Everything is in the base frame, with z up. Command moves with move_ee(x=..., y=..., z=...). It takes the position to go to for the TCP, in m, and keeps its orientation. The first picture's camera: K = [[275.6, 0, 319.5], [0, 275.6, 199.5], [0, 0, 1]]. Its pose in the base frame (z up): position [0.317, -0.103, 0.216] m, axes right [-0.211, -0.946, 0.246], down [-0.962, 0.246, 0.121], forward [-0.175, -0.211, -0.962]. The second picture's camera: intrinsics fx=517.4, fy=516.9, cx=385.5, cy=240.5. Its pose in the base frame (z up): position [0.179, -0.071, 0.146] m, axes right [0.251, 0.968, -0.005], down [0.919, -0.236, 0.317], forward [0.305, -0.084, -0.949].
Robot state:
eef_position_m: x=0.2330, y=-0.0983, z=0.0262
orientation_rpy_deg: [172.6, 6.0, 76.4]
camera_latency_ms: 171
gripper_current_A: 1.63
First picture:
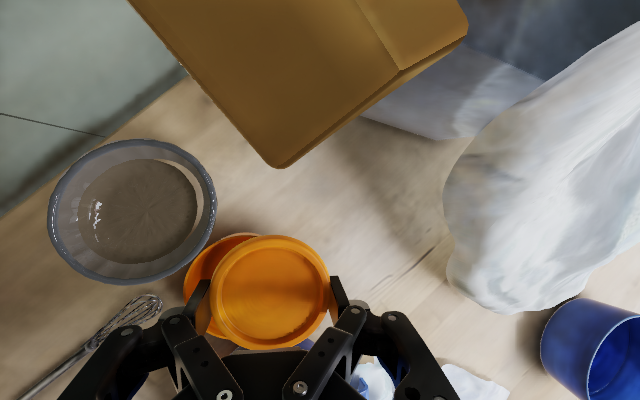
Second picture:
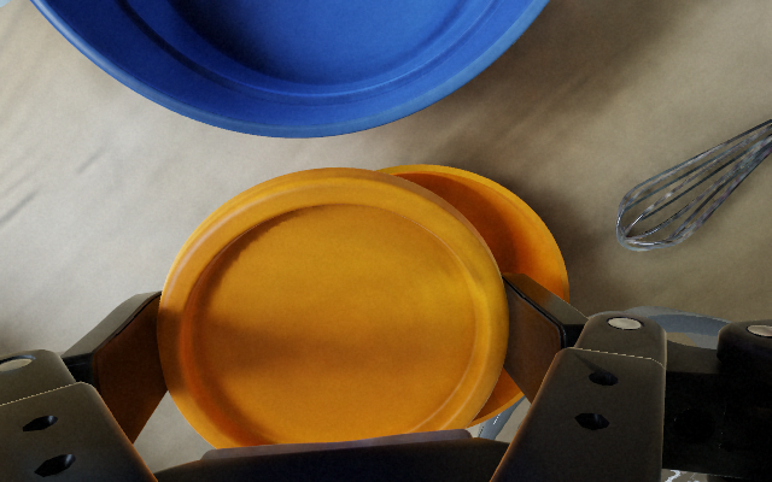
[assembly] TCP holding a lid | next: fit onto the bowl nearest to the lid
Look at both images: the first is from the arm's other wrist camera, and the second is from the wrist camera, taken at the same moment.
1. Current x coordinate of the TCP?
0.2330 m

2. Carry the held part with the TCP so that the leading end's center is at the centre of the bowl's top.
move_ee(x=0.2371, y=-0.0804, z=0.0163)
